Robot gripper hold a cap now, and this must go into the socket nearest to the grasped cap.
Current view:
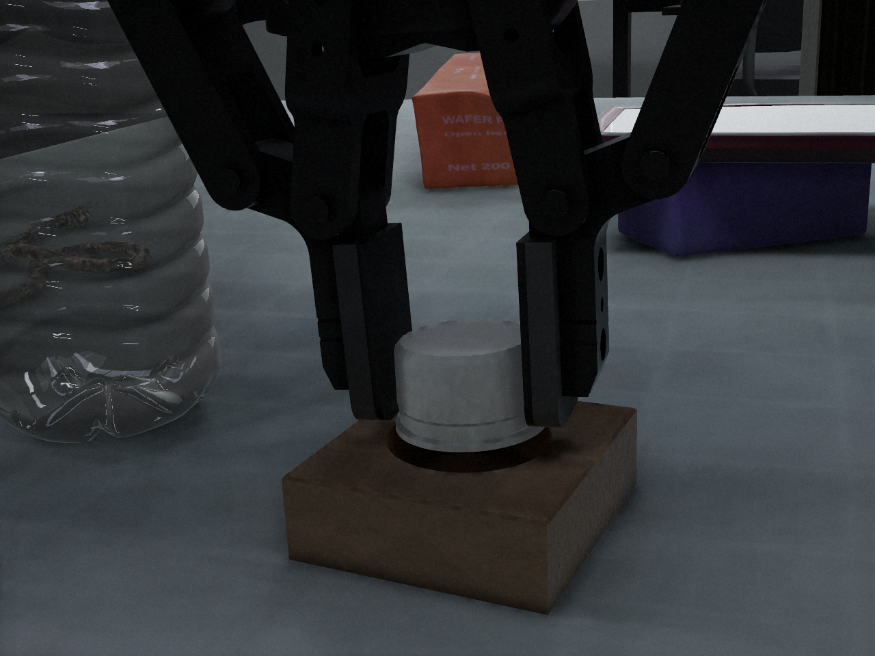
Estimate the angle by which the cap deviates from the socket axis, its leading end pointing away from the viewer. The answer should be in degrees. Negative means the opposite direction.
-1
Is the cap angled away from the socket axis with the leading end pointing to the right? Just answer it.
yes
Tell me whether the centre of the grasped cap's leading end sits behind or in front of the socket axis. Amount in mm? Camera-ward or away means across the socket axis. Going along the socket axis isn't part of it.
behind, 1 mm
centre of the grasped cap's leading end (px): (471, 422)
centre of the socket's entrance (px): (468, 436)
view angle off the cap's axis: 69°
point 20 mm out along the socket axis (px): (465, 344)
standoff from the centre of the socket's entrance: 3 mm
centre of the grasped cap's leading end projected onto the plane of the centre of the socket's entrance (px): (471, 433)
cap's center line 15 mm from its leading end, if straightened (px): (468, 353)
